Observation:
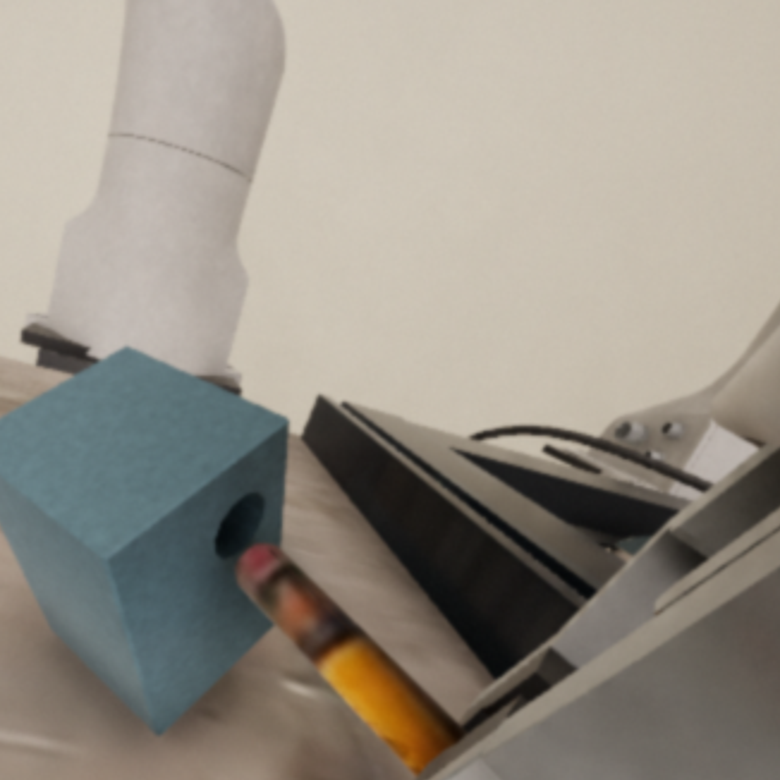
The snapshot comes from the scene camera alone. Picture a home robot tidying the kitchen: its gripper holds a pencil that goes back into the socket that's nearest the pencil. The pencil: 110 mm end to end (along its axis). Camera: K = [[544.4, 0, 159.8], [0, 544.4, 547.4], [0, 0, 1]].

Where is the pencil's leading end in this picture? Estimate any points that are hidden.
(249, 556)
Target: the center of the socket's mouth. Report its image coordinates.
(240, 526)
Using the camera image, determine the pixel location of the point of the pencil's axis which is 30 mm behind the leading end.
(408, 720)
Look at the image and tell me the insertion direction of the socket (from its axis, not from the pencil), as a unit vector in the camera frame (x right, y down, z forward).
[-0.68, -0.49, 0.55]
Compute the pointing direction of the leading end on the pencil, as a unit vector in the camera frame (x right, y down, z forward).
[-0.60, -0.68, 0.42]
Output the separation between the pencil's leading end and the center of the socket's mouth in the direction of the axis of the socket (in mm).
3 mm
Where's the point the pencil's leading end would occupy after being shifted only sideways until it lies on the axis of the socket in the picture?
(256, 536)
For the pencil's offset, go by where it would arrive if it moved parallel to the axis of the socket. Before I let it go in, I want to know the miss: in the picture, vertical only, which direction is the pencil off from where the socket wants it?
Down
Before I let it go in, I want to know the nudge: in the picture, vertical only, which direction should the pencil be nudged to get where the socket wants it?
Up
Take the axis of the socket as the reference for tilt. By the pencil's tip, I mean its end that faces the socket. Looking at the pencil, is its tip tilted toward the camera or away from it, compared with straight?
toward
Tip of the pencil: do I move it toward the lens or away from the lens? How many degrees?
Away from the lens, 6°
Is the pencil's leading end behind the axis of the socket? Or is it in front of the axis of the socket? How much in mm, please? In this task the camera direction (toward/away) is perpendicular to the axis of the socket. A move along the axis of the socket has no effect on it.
Behind, 2 mm
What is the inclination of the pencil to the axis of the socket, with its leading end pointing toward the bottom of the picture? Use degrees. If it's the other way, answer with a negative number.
-12
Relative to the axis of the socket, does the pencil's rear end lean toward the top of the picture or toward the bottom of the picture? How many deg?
Down, 12°
